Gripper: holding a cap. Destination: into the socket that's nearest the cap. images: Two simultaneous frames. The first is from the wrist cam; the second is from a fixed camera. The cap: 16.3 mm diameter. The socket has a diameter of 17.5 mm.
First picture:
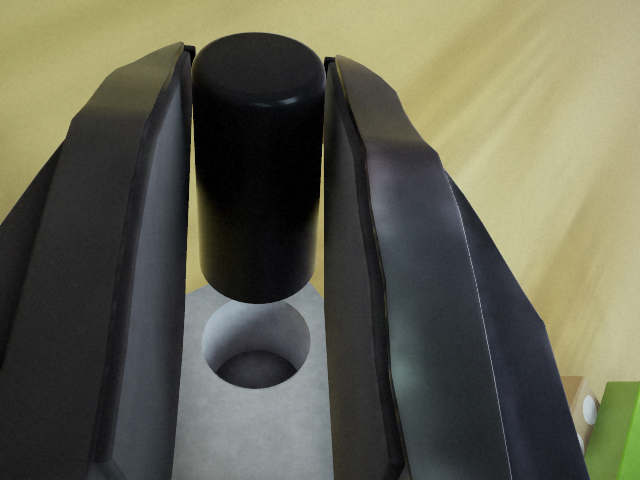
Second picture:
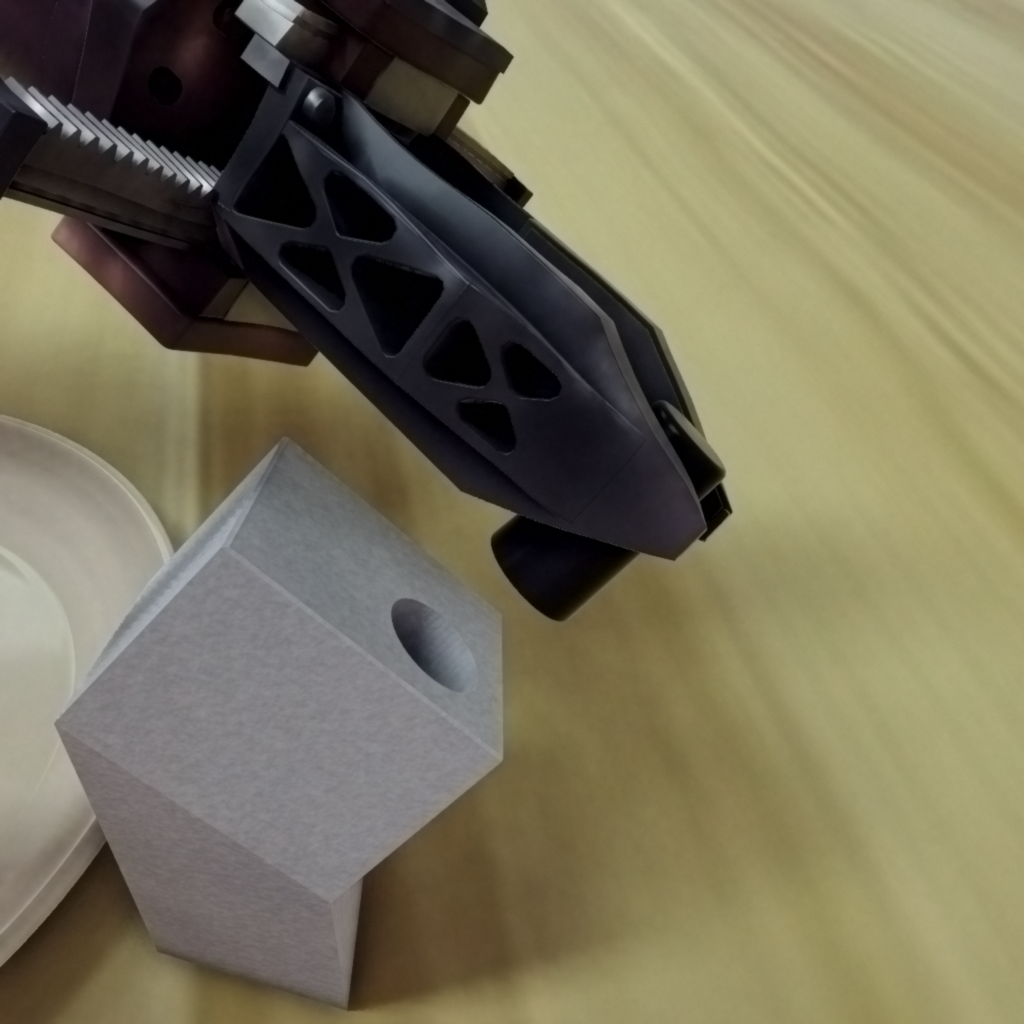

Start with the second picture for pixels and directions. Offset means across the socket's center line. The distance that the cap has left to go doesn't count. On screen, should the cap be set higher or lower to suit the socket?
higher
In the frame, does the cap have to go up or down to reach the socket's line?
It has to go up in the frame.
